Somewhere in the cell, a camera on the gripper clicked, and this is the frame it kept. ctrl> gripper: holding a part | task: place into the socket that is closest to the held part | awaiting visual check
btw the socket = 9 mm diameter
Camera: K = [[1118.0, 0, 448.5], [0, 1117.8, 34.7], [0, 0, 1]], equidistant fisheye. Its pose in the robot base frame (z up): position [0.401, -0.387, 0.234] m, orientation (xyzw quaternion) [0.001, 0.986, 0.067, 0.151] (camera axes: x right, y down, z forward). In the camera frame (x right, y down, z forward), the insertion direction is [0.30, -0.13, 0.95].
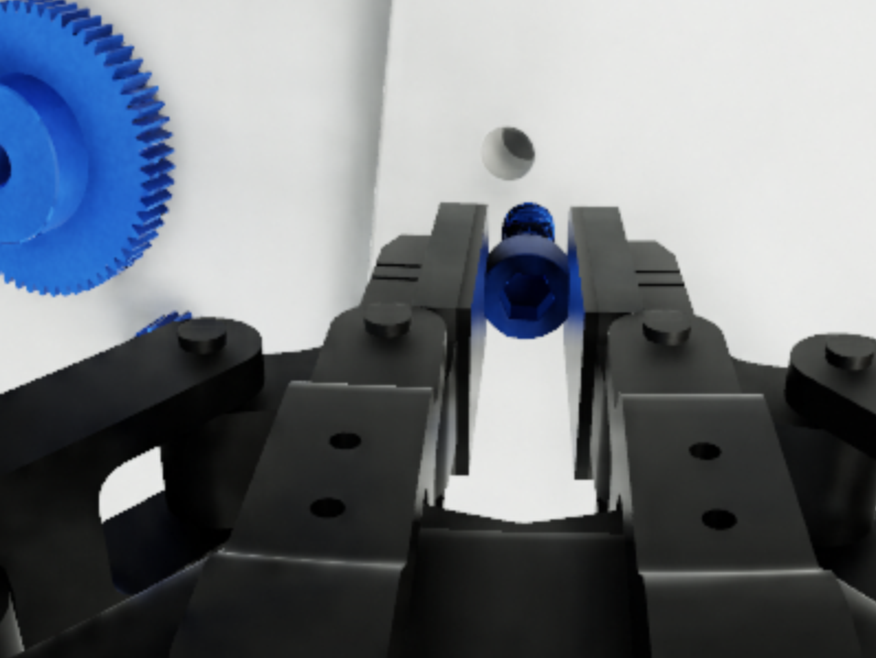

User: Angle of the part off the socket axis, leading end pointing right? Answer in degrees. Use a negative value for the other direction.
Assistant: -13

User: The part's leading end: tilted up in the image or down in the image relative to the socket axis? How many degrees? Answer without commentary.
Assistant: Up, 2 deg

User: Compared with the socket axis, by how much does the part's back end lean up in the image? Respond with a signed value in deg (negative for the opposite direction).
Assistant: -2

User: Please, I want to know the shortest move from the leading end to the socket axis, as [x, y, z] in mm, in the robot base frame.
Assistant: [5.5, -9.5, 0.0]

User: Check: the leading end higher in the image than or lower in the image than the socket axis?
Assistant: Lower

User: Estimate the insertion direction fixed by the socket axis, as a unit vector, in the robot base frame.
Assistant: [0.00, 0.00, -1.00]
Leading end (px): [528, 226]
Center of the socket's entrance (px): [507, 153]
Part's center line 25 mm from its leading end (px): [526, 288]
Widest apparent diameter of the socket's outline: 55 px
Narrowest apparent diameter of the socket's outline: 51 px
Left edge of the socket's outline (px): [480, 151]
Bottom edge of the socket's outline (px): [506, 180]
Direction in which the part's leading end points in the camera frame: [0.08, -0.18, 0.98]
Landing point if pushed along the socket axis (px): [540, 211]
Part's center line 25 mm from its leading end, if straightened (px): [486, 279]
